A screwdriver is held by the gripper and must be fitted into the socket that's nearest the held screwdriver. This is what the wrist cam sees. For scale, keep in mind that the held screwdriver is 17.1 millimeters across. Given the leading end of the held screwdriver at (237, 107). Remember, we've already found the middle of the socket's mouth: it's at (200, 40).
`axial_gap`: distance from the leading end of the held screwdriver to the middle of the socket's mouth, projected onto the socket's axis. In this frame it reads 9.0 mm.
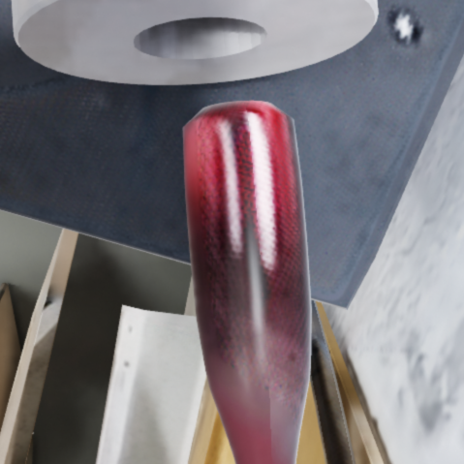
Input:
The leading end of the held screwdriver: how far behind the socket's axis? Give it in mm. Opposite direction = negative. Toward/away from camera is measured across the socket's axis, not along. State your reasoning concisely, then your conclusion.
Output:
Leading end at (237, 107), socket at (200, 40)
Gap along the axis ≈ 9.0 mm
Pushed straight in, it lands at (232, 48)
Its miss has a component of 10.5 px away from the viewer
Scale that way ≈ 2.07 px/mm
Offset = 10.5 / 2.07 = 5.1 mm
Final answer: +5.1
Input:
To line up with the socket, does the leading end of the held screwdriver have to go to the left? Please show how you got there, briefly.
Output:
Leading end at (237, 107), socket at (200, 40)
Gap along the axis ≈ 9.0 mm
Pushed straight in, it lands at (232, 48)
Its miss has a component of 30.9 px to the right
Scale that way ≈ 6.92 px/mm
Offset = 30.9 / 6.92 = 4.5 mm
Final answer: yes
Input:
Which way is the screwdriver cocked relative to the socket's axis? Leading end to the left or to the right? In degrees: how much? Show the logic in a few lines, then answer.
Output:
Leading end at (237, 107)
30 mm back along its center line: (253, 312)
If it were straight, that would be at (254, 312)
The difference has a component of 1.7 px to the left
At about 6.91 px/mm, that's 1.7 / 6.91 = 0.2 mm
Its rear end leans asin(0.2 / 30) = 0° that way
Final answer: 0 degrees
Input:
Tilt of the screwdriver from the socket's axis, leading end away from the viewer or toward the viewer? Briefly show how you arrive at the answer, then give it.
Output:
If it were straight, the screwdriver would be seen about 78° from end-on
It's seen about 79° from end-on
Its rear end leans 79 - 78 = 1° away from the viewer, so its leading end points toward the viewer
Final answer: toward
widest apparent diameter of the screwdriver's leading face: 96 px
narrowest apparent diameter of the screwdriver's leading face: 18 px
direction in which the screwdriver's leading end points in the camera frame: [-0.08, -1.00, 0.05]
